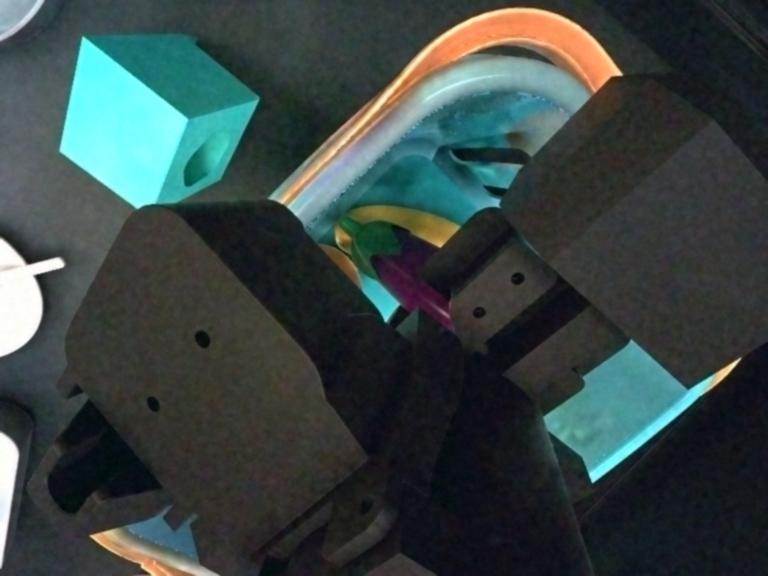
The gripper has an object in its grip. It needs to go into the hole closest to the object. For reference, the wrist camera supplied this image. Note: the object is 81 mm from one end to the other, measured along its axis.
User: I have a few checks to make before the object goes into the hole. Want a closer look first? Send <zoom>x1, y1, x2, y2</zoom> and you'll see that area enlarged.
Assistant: <zoom>20, 0, 430, 410</zoom>
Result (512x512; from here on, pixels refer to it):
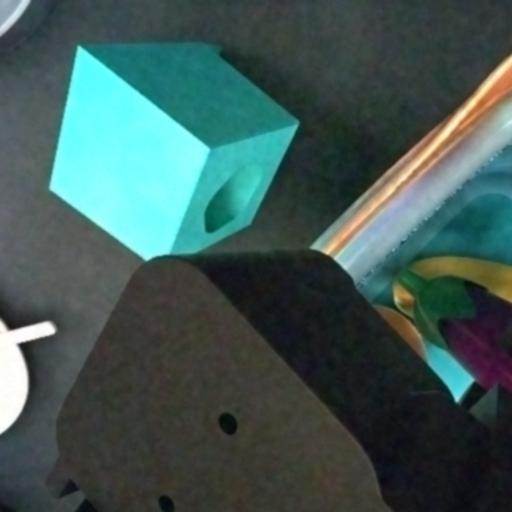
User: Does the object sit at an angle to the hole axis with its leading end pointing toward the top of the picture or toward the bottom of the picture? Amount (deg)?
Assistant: 3° down
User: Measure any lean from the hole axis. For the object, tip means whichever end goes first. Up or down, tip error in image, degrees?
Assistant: Down 3°
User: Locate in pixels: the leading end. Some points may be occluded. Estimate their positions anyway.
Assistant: (401, 274)
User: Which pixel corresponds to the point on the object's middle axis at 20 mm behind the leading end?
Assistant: (447, 307)
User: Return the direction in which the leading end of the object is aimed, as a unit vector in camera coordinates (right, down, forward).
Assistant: [-0.81, -0.57, -0.12]
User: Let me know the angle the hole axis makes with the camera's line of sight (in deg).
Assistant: 71
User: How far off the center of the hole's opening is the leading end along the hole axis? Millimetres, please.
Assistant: 60.9 mm
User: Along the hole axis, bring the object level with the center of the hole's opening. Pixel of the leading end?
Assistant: (258, 161)
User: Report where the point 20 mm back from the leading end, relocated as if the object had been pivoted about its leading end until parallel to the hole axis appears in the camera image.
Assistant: (445, 309)
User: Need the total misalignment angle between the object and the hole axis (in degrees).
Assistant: 3
